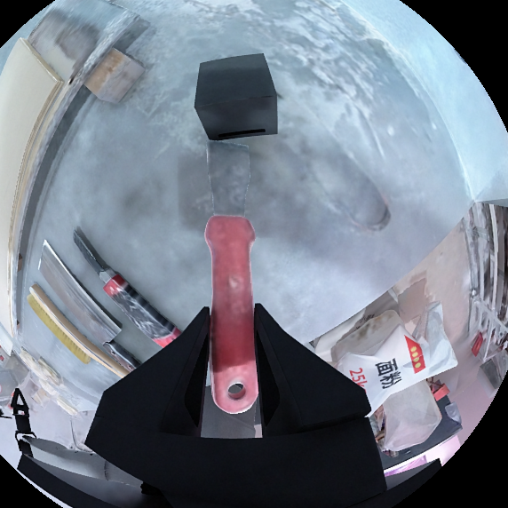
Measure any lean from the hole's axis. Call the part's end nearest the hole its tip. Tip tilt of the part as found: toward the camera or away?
As found, the tip is tilted 3° toward the camera.
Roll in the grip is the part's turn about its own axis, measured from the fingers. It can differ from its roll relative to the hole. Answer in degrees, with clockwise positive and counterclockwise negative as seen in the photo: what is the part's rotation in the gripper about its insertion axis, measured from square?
+16°
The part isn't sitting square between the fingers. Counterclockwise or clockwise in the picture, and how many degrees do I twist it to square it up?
Counterclockwise, 16°
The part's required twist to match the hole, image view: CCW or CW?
CCW
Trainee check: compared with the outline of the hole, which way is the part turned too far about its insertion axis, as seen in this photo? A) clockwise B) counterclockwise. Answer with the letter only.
A
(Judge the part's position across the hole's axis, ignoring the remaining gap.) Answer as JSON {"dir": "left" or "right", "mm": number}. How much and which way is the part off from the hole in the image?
{"dir": "left", "mm": 9.5}
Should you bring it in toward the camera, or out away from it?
In toward the camera
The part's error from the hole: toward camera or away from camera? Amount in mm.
Away from camera, 6.0 mm.
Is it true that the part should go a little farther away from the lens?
No
